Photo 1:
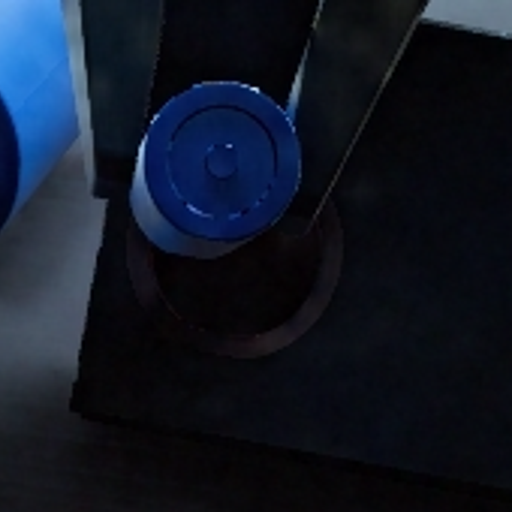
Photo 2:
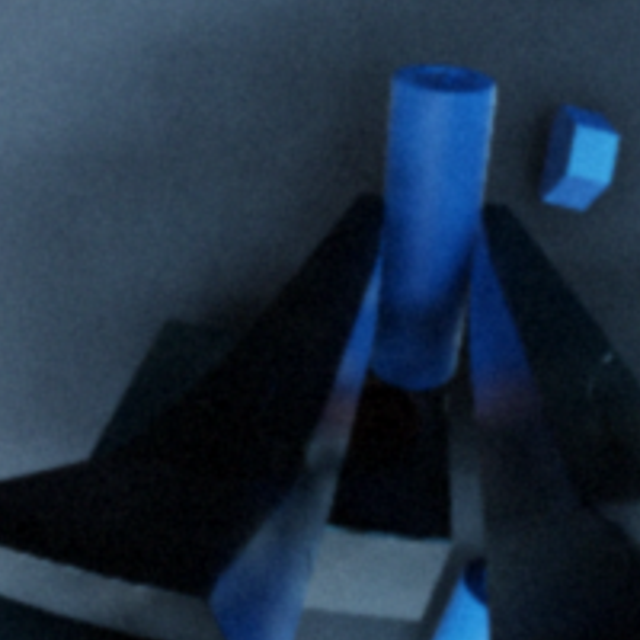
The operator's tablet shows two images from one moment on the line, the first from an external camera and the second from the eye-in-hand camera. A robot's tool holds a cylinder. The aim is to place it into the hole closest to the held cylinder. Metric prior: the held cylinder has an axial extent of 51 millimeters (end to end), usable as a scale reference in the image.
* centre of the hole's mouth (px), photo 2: (372, 416)
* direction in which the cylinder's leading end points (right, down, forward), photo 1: [-0.04, -0.02, 1.00]
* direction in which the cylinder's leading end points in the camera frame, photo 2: [-0.02, 0.93, 0.37]
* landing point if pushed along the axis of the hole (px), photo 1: (202, 194)
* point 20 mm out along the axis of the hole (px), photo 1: (230, 245)
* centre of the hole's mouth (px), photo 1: (234, 249)
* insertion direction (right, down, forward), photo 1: [0.03, -0.03, 1.00]
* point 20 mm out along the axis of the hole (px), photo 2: (389, 332)

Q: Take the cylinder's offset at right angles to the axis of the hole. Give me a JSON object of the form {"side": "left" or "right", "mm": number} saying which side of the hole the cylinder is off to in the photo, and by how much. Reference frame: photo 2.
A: {"side": "right", "mm": 5}
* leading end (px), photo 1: (198, 189)

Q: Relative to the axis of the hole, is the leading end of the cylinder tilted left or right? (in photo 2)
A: right
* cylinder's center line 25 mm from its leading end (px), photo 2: (427, 238)
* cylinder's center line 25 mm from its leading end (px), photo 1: (209, 177)

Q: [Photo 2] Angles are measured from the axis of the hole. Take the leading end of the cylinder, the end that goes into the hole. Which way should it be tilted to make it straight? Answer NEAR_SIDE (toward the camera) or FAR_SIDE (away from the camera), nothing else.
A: NEAR_SIDE

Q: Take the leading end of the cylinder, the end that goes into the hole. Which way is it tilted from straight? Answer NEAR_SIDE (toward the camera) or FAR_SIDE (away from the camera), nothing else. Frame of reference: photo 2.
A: FAR_SIDE
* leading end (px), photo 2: (411, 366)

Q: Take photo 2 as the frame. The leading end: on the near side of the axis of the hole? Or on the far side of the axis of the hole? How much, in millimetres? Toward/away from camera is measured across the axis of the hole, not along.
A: 5 mm to the near side

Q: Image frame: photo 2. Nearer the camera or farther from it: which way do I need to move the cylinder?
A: Farther from it.
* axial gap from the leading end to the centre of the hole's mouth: 17 mm
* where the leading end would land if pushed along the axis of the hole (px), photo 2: (394, 438)
